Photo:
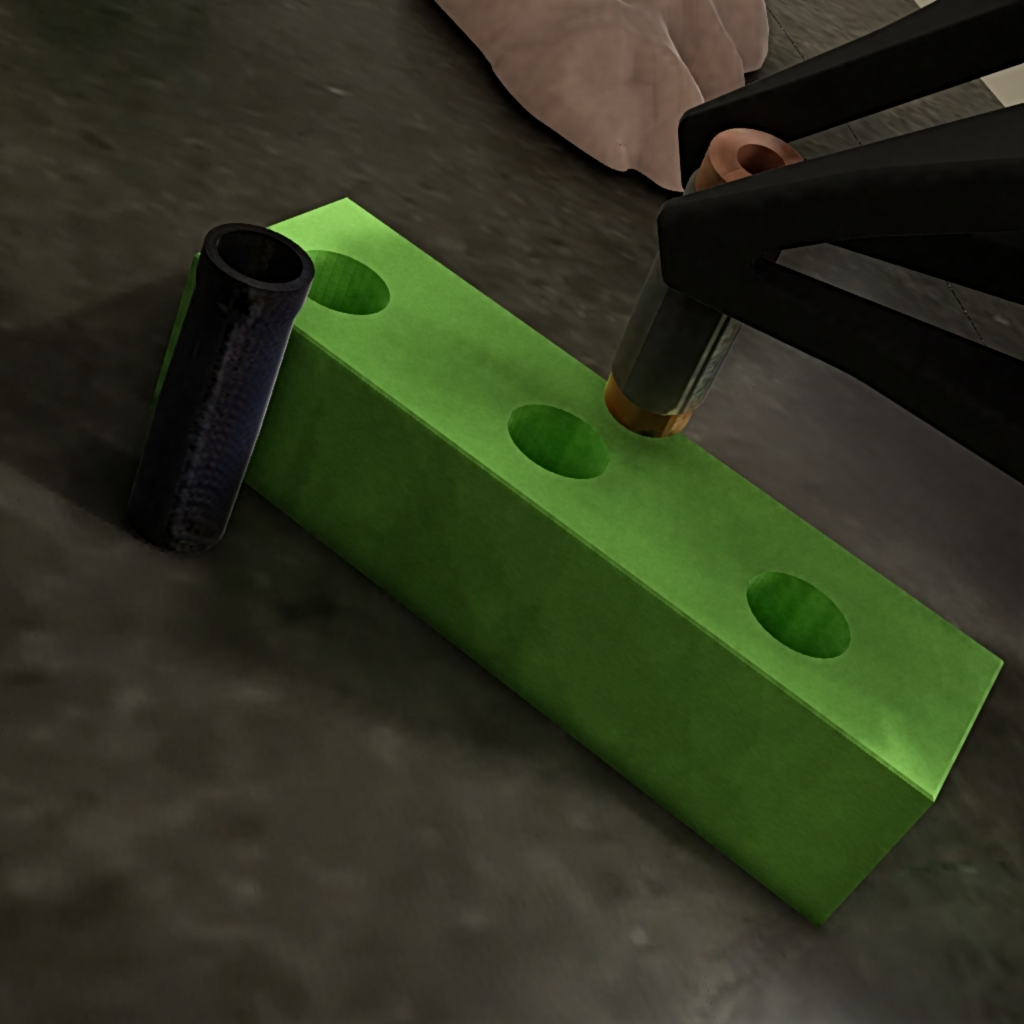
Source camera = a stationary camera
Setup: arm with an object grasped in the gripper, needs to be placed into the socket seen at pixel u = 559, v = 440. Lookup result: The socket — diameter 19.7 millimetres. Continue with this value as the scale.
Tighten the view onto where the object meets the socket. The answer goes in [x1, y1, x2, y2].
[390, 200, 760, 570]
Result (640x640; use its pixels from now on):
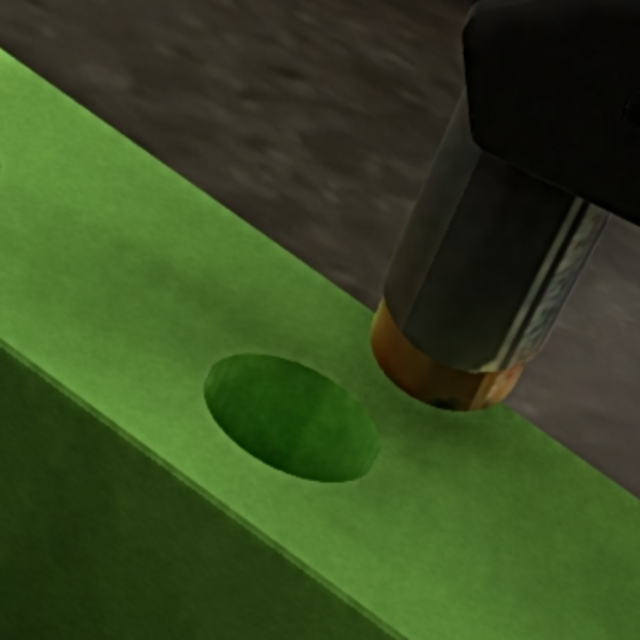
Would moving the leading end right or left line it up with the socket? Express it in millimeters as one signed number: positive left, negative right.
10.7
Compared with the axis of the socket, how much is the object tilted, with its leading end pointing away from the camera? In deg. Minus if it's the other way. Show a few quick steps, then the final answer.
If it were straight, the object would be seen about 60° from end-on
It's seen about 45° from end-on
Its top leans 60 - 45 = 15° towards the camera, so its leading end points away from the camera
Final answer: 15
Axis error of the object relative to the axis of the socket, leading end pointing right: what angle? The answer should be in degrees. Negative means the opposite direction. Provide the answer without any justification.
3
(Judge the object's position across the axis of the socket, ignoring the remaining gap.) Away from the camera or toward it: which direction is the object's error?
Away from the camera.
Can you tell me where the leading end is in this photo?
[443, 353]
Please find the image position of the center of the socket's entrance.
[292, 416]
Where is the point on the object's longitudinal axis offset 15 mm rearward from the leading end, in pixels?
[488, 258]
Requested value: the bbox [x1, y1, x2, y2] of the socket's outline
[203, 353, 380, 482]
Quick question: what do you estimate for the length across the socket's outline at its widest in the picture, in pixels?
191
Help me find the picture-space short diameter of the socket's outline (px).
105
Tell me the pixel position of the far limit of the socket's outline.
[318, 372]
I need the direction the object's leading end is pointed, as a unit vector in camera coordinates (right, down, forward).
[-0.23, 0.58, 0.78]
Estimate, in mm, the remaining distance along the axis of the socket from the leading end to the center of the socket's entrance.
6.0 mm
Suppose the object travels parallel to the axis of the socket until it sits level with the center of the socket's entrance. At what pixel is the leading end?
[419, 395]
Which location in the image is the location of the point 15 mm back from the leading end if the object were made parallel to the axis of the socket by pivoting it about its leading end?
[505, 242]
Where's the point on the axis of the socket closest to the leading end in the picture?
[315, 372]
